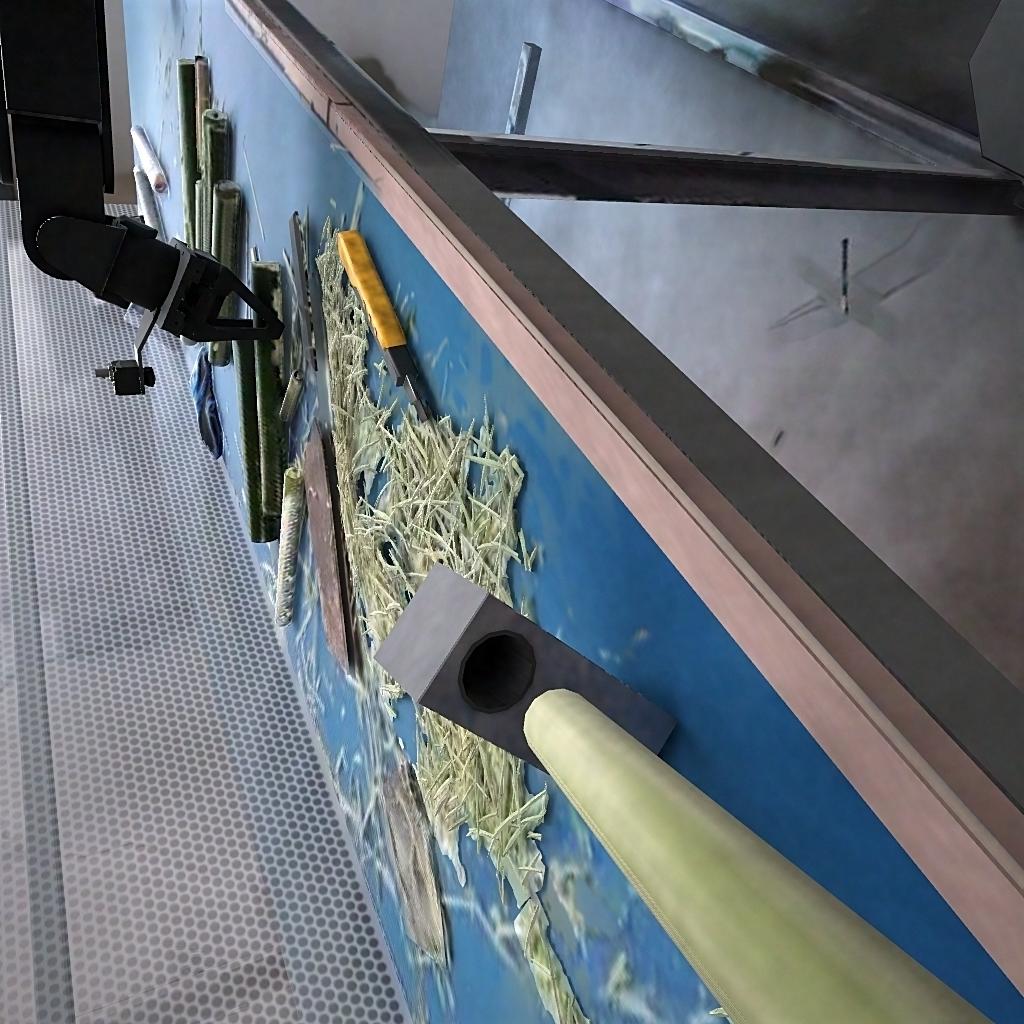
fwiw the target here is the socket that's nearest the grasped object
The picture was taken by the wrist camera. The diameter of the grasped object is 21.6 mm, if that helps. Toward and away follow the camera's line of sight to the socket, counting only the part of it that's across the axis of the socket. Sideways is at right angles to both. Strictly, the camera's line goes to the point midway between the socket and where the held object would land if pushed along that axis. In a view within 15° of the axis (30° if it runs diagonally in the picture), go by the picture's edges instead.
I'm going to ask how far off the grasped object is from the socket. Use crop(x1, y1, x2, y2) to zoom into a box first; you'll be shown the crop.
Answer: crop(390, 450, 850, 910)
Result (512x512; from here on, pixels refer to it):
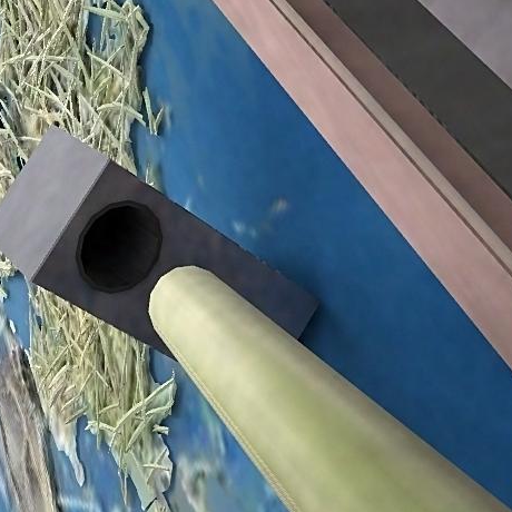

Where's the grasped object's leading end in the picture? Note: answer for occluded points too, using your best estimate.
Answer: [188, 306]

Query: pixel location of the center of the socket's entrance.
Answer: [120, 247]

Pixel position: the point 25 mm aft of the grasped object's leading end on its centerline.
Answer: [211, 330]

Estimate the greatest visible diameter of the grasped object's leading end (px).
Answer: 81

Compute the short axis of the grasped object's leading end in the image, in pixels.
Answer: 76

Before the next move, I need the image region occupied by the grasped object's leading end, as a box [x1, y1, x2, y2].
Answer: [148, 265, 227, 346]

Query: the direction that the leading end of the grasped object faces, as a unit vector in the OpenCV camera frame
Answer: [-0.17, 0.02, 0.99]

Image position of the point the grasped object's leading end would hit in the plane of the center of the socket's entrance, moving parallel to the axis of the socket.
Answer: [136, 265]

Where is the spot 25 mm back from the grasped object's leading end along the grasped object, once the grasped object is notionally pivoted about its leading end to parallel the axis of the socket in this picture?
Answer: [241, 347]

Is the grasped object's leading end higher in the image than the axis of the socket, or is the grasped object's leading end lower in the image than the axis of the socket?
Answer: lower

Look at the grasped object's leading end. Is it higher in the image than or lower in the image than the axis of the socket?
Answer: lower

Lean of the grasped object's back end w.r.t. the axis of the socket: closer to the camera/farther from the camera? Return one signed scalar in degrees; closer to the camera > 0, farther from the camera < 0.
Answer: 21.8

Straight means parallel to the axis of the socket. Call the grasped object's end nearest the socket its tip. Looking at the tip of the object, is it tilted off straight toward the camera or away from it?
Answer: Away

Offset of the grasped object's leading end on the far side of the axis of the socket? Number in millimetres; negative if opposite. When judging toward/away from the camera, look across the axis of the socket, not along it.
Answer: 9

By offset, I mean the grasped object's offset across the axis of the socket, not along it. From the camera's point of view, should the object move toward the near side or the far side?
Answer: Toward the near side.
